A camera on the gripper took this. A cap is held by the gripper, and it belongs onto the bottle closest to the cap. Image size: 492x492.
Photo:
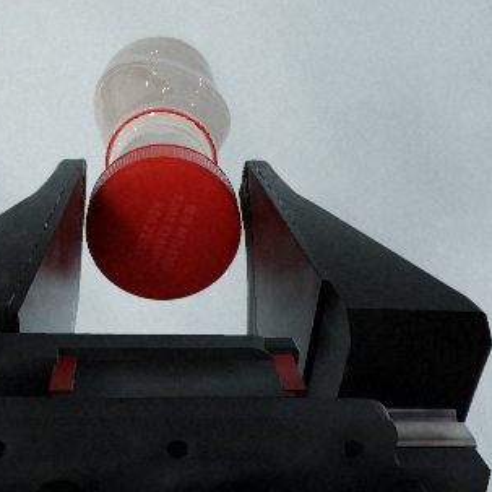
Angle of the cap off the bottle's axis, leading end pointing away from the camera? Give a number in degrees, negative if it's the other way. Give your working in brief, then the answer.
If it were straight, the cap would be seen about 24° from end-on
It's seen about 23° from end-on
Its tail end leans 24 - 23 = 1° nearer to the camera, so its leading end points further from the camera
So: 1
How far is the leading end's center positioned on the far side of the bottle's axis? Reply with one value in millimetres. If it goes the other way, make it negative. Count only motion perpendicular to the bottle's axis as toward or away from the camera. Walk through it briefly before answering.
Leading end at (163, 215), bottle at (160, 175)
Gap along the axis ≈ 46.4 mm
Pushed straight on, it lands at (165, 159)
Its miss has a component of 16.1 px nearer to the camera
Scale that way ≈ 2.77 px/mm
Offset = 16.1 / 2.77 = 5.8 mm
So: -5.8
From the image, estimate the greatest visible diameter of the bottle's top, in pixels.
100 px
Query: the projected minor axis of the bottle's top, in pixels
93 px
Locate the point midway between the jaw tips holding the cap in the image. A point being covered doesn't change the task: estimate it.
(163, 219)
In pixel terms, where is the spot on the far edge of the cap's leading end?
(160, 281)
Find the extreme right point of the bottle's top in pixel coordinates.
(211, 177)
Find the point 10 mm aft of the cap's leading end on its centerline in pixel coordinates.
(163, 230)
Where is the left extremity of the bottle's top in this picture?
(110, 172)
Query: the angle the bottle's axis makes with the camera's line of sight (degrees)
20 degrees
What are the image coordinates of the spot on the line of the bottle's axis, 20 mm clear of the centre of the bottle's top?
(159, 197)
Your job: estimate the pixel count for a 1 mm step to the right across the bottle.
2.9
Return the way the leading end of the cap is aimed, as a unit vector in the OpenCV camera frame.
[-0.04, -0.34, 0.94]
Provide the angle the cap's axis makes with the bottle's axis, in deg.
2 degrees
